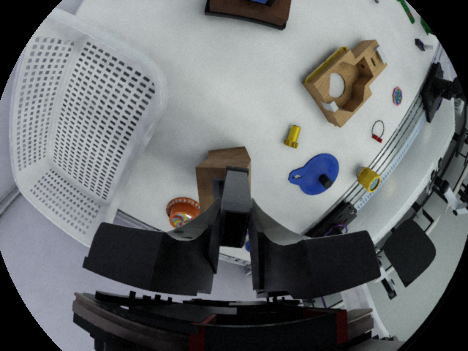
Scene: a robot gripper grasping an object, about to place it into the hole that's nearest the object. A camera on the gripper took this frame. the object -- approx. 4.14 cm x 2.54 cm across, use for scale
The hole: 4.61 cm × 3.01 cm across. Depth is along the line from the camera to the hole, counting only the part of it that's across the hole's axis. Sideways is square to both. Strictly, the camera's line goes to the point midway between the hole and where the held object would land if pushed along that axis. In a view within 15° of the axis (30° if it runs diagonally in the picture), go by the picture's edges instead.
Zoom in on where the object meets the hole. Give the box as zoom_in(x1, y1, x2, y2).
zoom_in(130, 110, 290, 270)
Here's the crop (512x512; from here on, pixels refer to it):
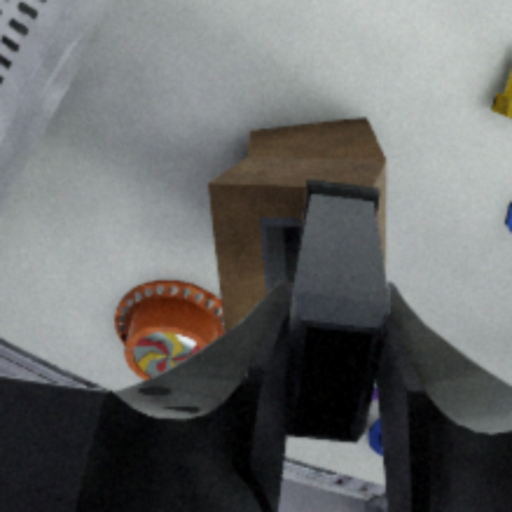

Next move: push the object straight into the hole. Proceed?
Not yet. Swing the object's back end 10° left and 6° to the far side, pivoting on its leading end. Twist it 8° counterclockwise, as seen from its back end. Move the object 27.1 mm to the far side. Then slide it straight in.

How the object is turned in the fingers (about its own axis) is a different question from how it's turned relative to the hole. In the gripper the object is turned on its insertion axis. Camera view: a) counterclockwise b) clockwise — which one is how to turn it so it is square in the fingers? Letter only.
a

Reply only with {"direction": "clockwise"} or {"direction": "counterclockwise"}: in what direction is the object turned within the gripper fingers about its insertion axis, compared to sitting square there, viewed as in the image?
{"direction": "clockwise"}

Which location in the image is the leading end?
(335, 237)

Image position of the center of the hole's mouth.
(305, 281)

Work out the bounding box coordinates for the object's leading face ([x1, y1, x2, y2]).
[295, 178, 379, 292]

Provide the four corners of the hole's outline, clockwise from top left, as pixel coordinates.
(265, 225), (341, 229), (343, 334), (273, 326)

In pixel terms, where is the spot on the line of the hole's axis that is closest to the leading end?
(300, 290)

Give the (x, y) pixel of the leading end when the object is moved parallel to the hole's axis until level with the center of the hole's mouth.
(340, 230)
